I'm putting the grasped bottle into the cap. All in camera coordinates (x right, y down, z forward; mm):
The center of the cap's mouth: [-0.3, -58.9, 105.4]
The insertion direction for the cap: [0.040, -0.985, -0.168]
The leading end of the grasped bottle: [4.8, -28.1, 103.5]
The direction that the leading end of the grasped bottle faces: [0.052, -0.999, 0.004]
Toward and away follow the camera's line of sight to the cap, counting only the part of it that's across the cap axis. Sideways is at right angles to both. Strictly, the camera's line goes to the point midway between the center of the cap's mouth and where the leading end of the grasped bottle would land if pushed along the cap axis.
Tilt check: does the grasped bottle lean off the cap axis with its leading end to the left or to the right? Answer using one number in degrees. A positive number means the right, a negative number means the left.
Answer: 1

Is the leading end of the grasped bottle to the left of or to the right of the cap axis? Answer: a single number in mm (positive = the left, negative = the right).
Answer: -6

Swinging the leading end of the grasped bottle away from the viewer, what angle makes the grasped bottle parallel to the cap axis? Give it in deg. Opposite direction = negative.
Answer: -10

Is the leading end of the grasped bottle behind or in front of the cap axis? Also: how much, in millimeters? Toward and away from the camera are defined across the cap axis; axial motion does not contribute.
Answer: 7 mm in front
